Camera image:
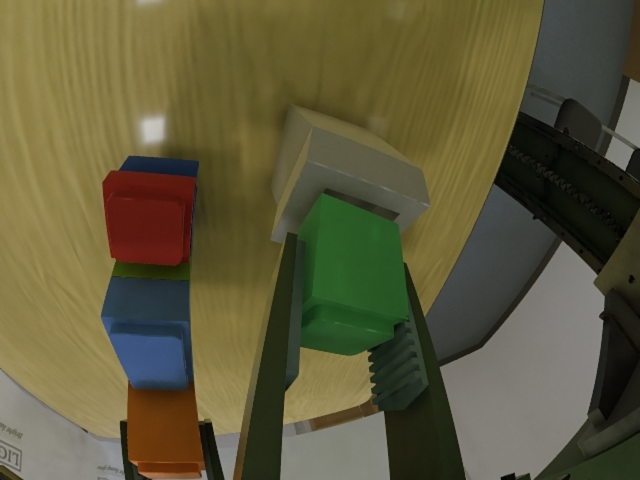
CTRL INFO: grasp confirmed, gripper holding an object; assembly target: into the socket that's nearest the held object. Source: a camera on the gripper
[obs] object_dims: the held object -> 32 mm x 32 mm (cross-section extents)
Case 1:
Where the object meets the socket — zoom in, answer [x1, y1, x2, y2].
[180, 10, 540, 370]
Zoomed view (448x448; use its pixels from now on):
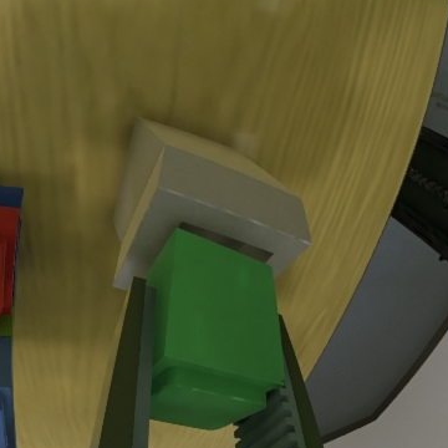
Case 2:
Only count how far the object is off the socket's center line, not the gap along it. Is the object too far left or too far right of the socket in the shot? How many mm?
Left, 2 mm
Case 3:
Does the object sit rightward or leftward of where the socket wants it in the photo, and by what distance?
Leftward, 2 mm
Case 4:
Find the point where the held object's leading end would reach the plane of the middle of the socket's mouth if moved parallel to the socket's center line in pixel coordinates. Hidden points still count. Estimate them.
[202, 248]
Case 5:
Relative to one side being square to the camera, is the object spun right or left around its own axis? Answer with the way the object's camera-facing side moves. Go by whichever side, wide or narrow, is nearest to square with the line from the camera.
Right
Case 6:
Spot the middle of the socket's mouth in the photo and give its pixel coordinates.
[207, 266]
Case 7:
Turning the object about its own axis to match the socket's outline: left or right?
Left
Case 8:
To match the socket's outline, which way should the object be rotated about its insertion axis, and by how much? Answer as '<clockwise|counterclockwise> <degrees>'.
counterclockwise 4
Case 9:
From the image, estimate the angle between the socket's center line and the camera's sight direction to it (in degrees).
53
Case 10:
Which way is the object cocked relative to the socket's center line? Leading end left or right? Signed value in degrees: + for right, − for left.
-1
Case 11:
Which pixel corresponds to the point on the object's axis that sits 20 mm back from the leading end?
[199, 333]
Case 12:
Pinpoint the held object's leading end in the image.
[201, 278]
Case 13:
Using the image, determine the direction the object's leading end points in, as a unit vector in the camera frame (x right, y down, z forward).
[0.07, -0.78, 0.62]
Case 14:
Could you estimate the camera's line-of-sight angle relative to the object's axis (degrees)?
50
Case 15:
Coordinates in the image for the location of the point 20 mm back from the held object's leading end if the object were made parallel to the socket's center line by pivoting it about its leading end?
[198, 335]
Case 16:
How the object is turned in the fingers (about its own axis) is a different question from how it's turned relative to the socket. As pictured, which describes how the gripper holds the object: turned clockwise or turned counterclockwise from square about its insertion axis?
It's held turned clockwise from square.
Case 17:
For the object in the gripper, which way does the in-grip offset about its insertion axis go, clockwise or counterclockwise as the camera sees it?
clockwise
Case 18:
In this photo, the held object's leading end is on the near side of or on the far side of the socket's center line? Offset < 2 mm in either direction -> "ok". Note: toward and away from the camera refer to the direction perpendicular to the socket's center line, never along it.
Near side
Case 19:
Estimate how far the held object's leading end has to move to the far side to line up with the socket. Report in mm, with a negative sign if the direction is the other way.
9
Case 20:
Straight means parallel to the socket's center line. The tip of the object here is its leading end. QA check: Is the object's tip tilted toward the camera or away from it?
The tip is tilted 4° away from the camera.
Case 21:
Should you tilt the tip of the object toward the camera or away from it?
toward
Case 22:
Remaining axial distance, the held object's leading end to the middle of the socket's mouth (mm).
12 mm
